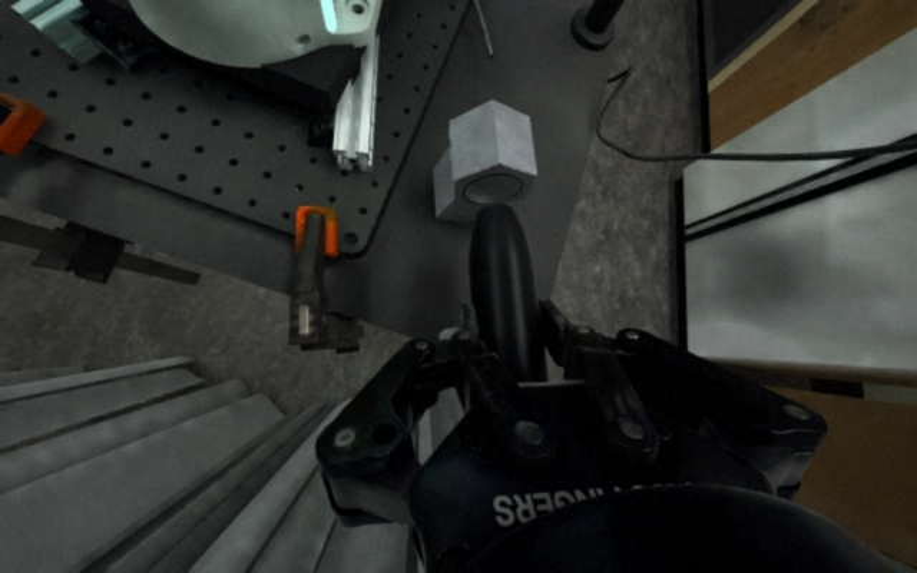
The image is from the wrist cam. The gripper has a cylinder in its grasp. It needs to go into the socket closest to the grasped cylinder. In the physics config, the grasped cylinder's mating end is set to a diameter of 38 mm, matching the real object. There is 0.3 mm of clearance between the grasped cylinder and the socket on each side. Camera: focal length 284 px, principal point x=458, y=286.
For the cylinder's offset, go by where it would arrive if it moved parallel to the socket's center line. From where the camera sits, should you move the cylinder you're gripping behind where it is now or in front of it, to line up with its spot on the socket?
Behind

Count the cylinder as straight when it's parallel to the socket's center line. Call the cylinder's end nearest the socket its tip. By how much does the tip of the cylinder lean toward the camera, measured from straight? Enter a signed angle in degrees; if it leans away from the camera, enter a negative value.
-6°

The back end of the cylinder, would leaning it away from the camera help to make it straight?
Yes

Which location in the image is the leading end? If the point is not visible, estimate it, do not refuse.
x=494, y=212

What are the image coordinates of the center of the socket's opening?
x=492, y=190

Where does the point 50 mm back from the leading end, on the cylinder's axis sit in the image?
x=502, y=286

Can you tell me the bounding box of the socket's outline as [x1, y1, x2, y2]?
[465, 175, 520, 203]

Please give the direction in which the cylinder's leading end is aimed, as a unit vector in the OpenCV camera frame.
[-0.06, -0.96, 0.27]

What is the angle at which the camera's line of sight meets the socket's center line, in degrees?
62°

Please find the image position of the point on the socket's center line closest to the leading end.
x=495, y=221

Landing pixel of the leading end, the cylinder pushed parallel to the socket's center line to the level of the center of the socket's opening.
x=491, y=179

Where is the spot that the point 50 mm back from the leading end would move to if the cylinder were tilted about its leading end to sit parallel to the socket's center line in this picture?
x=502, y=288
